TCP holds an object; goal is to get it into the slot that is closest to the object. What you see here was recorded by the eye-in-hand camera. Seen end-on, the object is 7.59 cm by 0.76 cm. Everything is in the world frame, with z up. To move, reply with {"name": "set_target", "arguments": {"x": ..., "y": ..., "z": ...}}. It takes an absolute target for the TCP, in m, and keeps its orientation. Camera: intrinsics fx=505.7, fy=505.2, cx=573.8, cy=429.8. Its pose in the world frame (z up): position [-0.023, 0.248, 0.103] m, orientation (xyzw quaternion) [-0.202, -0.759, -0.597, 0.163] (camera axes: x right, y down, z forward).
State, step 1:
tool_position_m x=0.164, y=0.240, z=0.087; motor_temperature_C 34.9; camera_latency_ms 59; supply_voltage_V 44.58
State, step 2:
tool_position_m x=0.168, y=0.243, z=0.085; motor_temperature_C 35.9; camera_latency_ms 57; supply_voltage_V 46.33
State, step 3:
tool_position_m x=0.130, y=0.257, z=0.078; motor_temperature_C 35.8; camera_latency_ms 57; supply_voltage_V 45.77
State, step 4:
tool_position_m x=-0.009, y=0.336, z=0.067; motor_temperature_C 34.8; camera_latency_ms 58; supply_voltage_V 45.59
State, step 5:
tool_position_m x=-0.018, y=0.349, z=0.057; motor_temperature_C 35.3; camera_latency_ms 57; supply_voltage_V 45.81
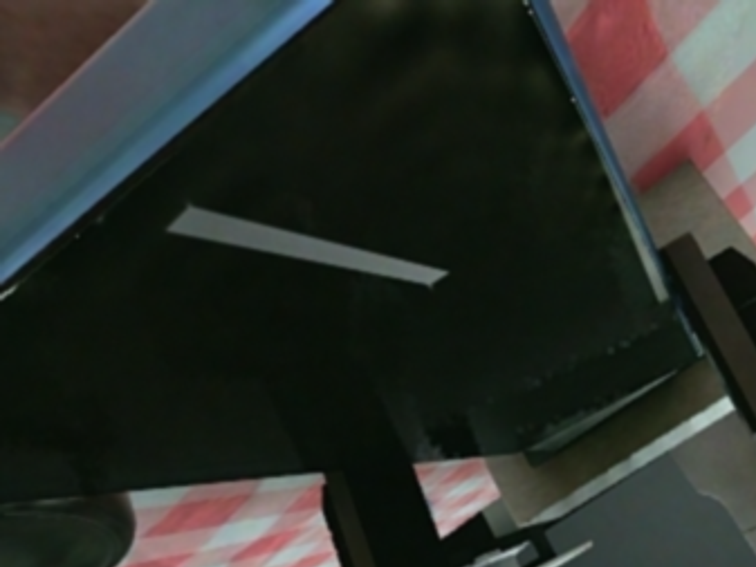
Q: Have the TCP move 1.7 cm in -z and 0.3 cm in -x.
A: {"name": "set_target", "arguments": {"x": -0.021, "y": 0.349, "z": 0.040}}

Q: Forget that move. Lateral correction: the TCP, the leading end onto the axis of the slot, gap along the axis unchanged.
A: {"name": "set_target", "arguments": {"x": -0.020, "y": 0.349, "z": 0.060}}

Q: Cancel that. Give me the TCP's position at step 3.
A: x=0.130, y=0.257, z=0.078
